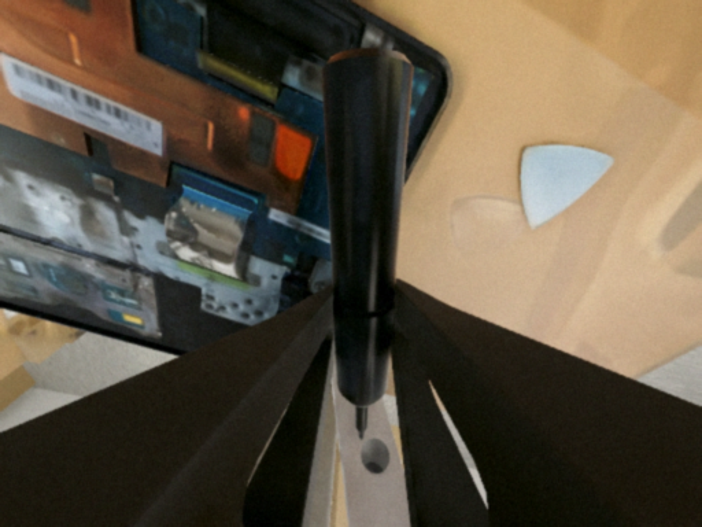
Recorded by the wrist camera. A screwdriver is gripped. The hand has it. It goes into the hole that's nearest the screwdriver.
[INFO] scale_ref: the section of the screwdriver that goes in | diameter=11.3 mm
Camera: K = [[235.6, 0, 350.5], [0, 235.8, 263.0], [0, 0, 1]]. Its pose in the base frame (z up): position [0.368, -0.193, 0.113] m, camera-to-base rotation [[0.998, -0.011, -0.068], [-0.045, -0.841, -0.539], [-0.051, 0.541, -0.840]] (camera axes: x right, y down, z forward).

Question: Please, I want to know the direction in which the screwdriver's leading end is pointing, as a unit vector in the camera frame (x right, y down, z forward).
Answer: [0.01, 0.90, 0.44]

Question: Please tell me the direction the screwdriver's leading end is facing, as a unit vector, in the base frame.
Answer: [-0.03, -0.99, 0.12]

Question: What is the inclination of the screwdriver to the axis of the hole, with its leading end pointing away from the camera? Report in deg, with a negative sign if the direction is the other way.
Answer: -7

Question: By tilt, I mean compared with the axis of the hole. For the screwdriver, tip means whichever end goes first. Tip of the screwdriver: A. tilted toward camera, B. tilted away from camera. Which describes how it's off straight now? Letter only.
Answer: A

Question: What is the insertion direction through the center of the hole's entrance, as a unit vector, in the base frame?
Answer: [-0.04, -1.00, 0.00]

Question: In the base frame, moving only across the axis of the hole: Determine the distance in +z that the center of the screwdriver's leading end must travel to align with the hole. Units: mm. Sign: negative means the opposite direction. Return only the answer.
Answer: -0.2

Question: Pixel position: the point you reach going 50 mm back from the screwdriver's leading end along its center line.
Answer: [362, 356]

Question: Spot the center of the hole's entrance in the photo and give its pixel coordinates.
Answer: [375, 455]

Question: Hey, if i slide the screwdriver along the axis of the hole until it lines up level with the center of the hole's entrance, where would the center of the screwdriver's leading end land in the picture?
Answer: [360, 454]

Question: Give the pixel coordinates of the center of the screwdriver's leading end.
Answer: [361, 439]

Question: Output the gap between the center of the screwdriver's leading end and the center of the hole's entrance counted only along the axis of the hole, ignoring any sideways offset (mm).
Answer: 16.9 mm

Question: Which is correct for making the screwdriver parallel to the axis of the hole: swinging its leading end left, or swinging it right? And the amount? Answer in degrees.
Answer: Left, 1°

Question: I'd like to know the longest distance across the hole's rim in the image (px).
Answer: 36 px

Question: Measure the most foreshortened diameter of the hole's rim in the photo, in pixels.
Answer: 29 px

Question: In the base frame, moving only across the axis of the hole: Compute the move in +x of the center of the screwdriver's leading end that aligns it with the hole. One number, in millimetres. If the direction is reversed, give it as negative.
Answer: 6.9
